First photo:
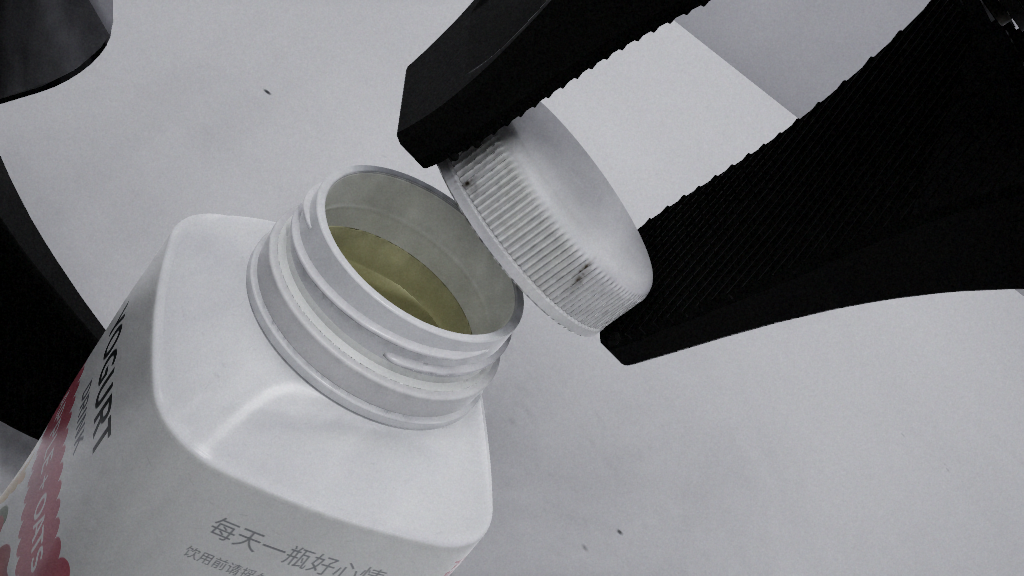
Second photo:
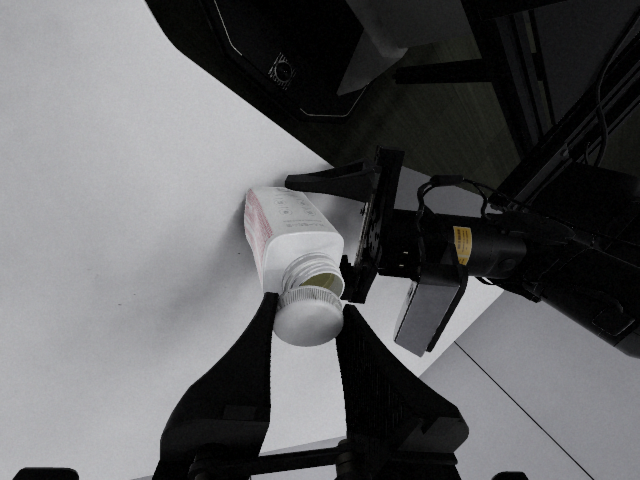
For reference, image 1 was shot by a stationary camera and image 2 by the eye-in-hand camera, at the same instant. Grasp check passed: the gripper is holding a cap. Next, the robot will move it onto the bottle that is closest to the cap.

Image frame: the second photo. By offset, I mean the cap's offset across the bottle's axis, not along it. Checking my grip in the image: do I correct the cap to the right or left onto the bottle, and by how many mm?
Right, 11 mm

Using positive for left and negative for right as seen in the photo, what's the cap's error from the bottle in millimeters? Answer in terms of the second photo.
+11 mm
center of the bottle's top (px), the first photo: (424,249)
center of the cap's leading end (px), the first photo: (515,225)
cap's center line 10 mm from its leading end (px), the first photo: (568,186)
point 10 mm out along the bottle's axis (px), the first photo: (460,201)
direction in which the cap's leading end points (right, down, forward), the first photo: [-0.78, 0.57, 0.28]
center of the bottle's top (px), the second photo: (319,294)
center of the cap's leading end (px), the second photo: (307,310)
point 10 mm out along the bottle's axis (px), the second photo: (325,305)
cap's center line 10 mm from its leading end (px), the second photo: (307,324)
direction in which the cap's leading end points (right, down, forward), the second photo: [-0.06, -0.55, 0.83]
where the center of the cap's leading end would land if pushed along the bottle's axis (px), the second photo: (302,299)
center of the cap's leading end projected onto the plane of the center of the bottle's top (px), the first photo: (483,265)
